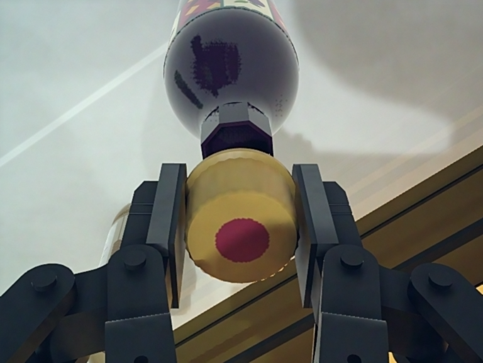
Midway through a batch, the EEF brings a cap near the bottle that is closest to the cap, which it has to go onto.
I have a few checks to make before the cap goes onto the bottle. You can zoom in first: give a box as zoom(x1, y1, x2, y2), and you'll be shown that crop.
zoom(130, 20, 390, 280)
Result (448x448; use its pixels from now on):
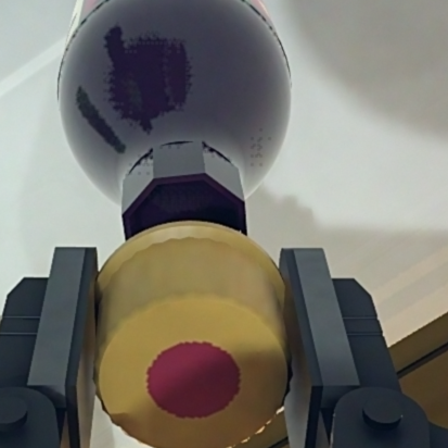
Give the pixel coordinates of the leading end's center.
(188, 310)
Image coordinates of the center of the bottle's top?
(185, 232)
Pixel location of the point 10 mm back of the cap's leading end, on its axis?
(191, 343)
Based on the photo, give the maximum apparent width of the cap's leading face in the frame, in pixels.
197
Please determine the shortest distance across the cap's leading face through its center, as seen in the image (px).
168
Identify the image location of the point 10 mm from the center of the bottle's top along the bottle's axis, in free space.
(187, 256)
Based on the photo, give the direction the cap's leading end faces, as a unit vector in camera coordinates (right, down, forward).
[-0.04, -0.50, 0.87]
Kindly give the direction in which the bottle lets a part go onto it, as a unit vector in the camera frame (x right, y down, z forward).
[-0.03, -0.50, 0.86]
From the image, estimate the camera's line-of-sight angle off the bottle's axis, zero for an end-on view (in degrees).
28
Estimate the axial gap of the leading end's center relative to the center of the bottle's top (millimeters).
32.9
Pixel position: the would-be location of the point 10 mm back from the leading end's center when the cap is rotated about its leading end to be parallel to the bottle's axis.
(190, 343)
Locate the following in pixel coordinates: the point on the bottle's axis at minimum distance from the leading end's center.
(191, 322)
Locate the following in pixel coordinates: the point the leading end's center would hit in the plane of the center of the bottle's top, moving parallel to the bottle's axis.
(183, 220)
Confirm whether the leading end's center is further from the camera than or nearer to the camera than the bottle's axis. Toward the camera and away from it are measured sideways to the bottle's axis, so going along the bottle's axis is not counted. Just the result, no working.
nearer
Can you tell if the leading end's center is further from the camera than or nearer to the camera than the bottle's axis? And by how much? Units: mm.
2.5 mm nearer
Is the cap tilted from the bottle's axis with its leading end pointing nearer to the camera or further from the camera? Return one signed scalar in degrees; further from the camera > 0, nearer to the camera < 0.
0
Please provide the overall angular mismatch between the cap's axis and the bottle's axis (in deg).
1
